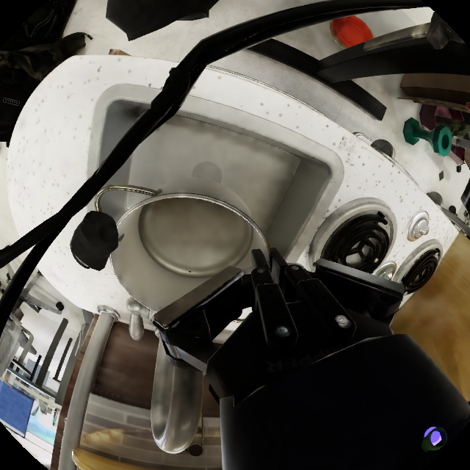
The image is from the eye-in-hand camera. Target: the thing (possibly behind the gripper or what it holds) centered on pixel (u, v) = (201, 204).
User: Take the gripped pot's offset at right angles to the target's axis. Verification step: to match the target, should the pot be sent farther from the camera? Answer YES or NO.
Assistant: NO
